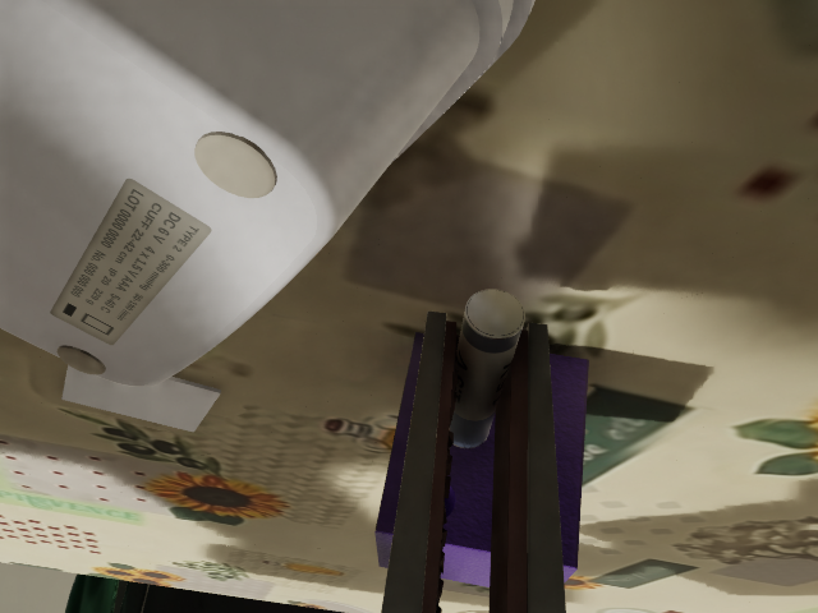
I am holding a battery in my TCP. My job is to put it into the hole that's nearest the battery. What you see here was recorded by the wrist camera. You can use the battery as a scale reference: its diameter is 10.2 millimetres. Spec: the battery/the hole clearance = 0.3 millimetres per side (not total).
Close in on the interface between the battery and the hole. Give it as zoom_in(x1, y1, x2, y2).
zoom_in(290, 300, 560, 570)
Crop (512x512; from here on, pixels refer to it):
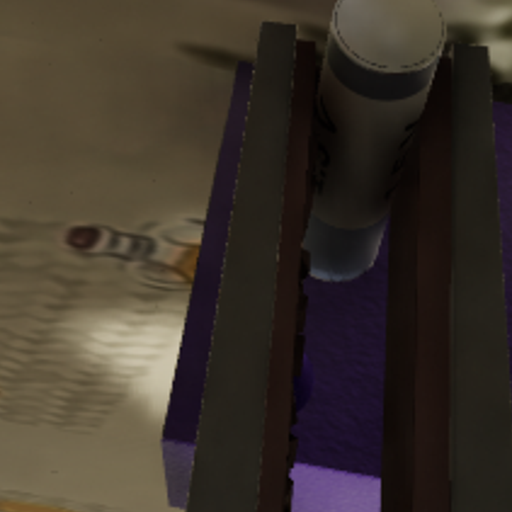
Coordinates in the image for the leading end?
[331, 246]
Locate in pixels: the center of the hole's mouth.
[272, 378]
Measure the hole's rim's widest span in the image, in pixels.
84 px
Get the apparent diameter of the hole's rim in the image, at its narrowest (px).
82 px
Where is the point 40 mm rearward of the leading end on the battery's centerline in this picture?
[383, 48]
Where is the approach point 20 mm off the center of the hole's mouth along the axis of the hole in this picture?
[278, 327]
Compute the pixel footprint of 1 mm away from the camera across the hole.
7.5
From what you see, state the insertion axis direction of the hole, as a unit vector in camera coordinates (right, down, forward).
[-0.01, 0.53, 0.85]
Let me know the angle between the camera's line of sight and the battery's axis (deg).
27.5°
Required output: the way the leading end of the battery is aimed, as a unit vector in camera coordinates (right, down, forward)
[-0.05, 0.59, 0.81]
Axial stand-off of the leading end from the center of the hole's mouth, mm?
30.4 mm
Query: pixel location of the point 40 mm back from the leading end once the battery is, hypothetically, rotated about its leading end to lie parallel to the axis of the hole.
[364, 76]
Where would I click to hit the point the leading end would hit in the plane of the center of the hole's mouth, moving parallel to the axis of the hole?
[315, 333]
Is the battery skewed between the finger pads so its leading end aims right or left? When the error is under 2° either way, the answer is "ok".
ok
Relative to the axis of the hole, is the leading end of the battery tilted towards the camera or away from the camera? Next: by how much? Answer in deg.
towards, 4.8°
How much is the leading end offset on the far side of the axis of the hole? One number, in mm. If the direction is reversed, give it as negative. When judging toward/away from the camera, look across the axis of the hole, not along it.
6.9
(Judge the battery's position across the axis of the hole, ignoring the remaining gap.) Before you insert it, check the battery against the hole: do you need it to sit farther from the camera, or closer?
Closer
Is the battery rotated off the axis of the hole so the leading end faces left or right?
left
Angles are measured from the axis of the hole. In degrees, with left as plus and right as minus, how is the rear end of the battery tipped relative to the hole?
-1.9°
